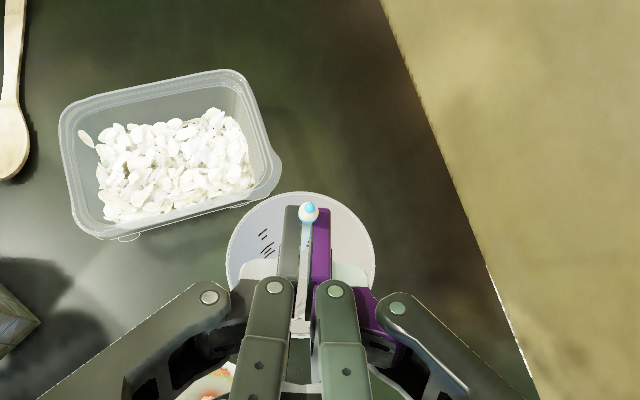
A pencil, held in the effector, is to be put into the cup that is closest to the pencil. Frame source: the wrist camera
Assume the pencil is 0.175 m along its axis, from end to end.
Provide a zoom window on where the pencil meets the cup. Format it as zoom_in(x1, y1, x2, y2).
zoom_in(110, 90, 420, 400)
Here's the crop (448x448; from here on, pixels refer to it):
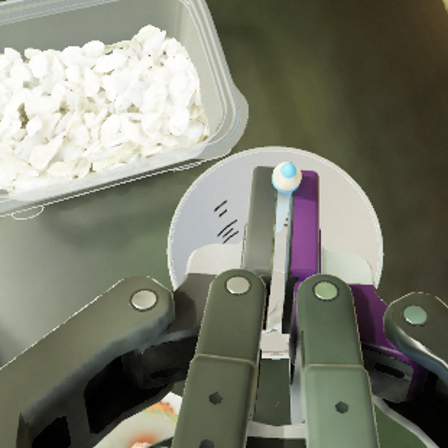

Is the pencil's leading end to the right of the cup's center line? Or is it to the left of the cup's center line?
Left

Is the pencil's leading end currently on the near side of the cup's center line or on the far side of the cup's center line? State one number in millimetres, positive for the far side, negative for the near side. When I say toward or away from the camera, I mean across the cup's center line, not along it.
9.5

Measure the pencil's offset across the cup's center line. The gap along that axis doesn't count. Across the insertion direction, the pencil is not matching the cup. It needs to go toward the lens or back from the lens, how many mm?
Toward the lens, 9.5 mm.

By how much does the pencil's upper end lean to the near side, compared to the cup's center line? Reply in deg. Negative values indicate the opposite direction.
11.6

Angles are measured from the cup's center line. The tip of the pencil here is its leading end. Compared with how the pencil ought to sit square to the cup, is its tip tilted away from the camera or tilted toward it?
Away from the camera
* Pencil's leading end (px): (275, 225)
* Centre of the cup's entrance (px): (276, 246)
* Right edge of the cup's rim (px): (379, 259)
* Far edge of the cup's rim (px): (288, 150)
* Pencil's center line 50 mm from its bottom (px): (277, 216)
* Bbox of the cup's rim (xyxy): [173, 150, 378, 352]
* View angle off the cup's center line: 14.3°
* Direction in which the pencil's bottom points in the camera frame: [-0.06, 0.16, 0.98]

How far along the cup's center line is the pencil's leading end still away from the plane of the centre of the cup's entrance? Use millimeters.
Hard to tell from nearly end-on: about 0 to 13 mm. A side view would settle it.
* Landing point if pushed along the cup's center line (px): (275, 225)
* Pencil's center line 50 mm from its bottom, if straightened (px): (279, 191)
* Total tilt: 11.6°
